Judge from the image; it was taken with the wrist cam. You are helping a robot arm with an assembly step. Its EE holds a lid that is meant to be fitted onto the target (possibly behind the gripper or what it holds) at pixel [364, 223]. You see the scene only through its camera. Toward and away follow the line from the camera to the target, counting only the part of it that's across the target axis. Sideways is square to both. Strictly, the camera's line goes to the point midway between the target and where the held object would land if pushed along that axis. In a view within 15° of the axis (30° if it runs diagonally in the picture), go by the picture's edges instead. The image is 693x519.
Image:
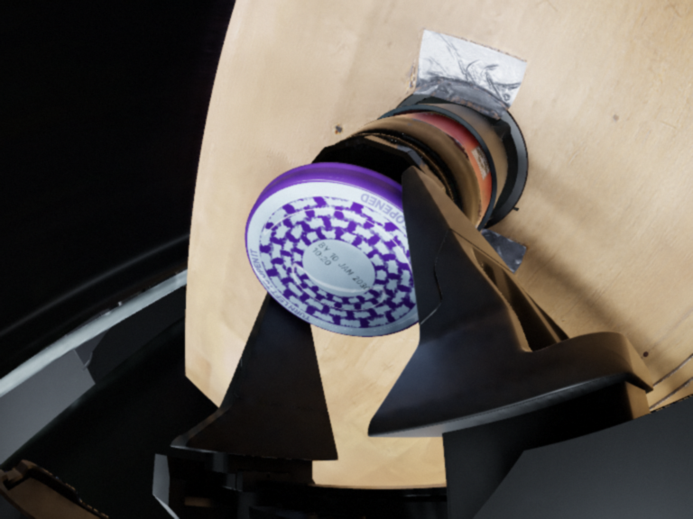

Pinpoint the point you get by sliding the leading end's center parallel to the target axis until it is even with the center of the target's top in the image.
(363, 240)
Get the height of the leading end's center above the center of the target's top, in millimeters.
15 mm
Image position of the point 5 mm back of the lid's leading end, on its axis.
(339, 266)
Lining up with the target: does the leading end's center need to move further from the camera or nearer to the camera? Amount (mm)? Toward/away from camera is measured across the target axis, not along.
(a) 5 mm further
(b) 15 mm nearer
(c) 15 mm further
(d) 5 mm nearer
d
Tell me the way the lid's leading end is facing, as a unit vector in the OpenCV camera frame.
[0.28, -0.63, 0.73]
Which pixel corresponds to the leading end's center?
(343, 256)
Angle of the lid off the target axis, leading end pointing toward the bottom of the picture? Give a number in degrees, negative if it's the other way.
-18
